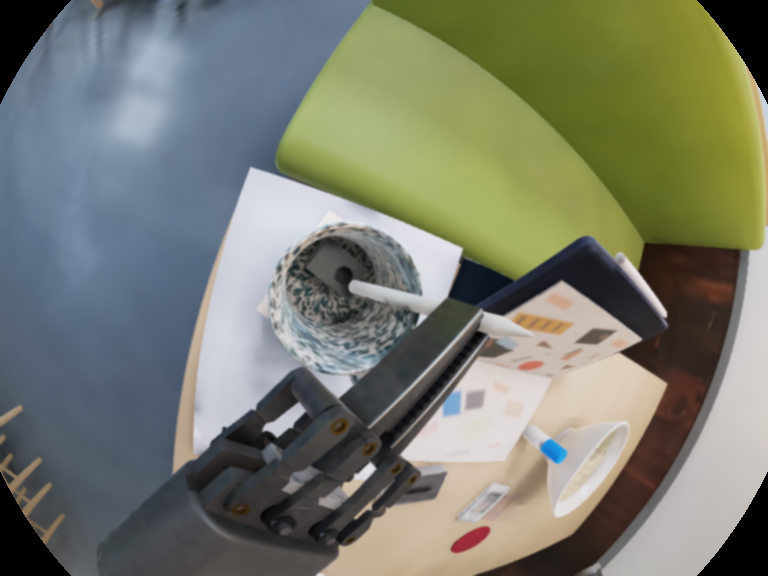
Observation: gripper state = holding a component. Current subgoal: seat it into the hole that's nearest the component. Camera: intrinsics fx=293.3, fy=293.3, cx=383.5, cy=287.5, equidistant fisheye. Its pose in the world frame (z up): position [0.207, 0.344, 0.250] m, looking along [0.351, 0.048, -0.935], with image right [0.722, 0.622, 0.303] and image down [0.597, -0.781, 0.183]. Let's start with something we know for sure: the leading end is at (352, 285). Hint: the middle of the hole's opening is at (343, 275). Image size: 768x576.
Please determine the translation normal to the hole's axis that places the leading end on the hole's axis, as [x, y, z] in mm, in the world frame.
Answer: [-8.1, 1.7, 0.0]
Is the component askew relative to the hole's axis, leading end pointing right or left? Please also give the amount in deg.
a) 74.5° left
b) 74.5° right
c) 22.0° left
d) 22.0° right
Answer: c
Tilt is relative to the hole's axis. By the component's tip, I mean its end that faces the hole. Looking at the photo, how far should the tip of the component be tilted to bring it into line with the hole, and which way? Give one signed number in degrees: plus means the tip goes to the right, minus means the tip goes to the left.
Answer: 22.0°
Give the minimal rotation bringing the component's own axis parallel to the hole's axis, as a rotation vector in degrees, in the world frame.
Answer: [14, -17, 0]
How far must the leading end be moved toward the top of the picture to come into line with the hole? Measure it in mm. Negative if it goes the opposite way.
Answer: 7
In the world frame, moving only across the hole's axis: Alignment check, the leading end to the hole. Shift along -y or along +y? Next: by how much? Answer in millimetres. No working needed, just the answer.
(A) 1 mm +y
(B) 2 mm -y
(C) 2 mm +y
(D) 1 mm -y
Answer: C
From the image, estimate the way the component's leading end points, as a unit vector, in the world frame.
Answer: [-0.29, -0.24, -0.93]
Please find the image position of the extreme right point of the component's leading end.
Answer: (357, 285)
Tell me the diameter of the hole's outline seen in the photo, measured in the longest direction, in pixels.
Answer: 19 px
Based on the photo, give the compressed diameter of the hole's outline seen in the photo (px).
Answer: 18 px
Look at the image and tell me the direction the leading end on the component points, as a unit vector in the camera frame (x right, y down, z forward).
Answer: [-0.64, -0.16, 0.75]
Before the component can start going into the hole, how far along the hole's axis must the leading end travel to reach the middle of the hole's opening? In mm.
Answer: Can't tell exactly from nearly end-on: about 0 to 10 mm. A side view would help.
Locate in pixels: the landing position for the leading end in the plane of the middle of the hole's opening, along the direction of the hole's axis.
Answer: (350, 284)
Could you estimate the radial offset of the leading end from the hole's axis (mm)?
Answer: 8 mm
